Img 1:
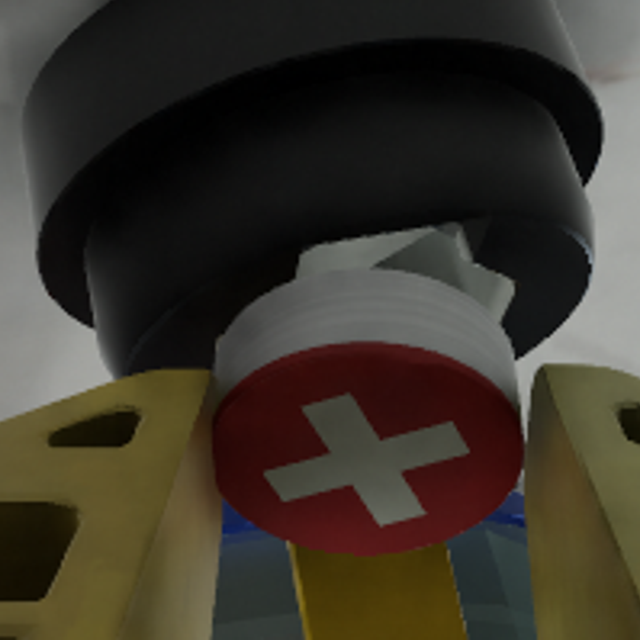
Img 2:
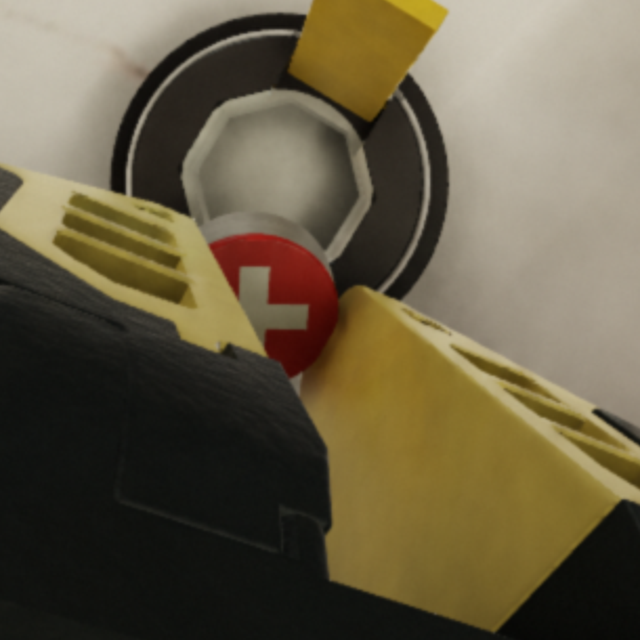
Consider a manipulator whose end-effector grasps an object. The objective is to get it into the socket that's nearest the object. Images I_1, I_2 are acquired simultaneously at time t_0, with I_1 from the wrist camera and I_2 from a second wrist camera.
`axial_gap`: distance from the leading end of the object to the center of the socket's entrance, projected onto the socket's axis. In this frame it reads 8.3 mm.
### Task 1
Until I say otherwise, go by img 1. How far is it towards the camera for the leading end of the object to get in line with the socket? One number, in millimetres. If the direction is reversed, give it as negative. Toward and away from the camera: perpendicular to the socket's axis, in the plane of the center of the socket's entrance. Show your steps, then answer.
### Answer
Leading end at (365,371), socket at (367,329)
Gap along the axis ≈ 8.3 mm
Pushed straight in, it lands at (337,272)
Its miss has a component of 63.4 px nearer to the camera
Scale that way ≈ 5.17 px/mm
Offset = 63.4 / 5.17 = 12.3 mm
Answer: -12.3

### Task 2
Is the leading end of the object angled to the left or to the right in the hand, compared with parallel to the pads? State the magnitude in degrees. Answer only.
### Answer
0°

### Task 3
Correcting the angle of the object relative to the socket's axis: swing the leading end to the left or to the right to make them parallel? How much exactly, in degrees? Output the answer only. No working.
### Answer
left, 12°

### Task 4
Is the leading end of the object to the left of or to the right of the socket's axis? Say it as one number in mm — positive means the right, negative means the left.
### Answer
-1.0

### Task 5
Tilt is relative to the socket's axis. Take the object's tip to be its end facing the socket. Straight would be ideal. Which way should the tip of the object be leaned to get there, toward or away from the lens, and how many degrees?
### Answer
Toward the lens, 21°
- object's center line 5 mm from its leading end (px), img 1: (365,427)
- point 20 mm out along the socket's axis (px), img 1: (434,569)
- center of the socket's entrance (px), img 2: (270,195)
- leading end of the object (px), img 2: (249,285)
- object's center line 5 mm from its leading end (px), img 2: (250,304)
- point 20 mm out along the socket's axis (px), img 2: (265,195)
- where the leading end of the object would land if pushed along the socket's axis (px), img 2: (252,280)
